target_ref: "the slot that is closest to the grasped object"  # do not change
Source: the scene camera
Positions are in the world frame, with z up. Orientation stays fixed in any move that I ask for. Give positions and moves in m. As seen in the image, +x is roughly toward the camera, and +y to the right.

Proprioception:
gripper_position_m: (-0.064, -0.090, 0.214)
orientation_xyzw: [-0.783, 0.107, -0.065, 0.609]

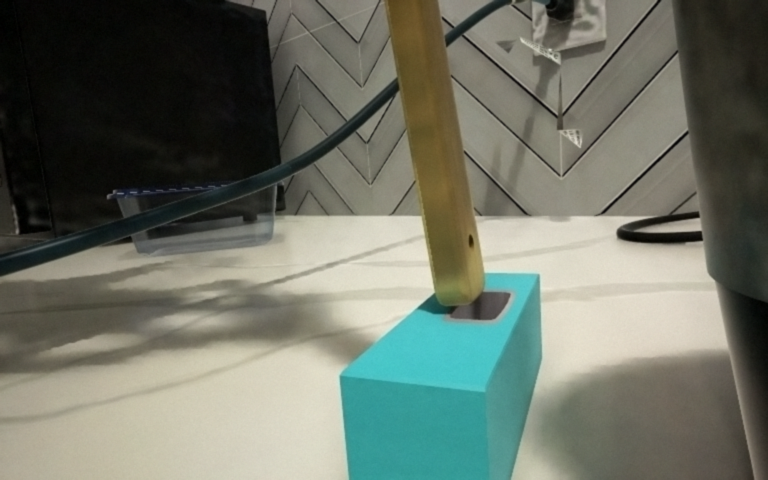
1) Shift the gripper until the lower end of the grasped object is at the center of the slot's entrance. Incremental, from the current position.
(0.002, 0.004, -0.001)

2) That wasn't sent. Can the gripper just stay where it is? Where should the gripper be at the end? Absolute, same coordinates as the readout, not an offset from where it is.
(-0.064, -0.090, 0.214)
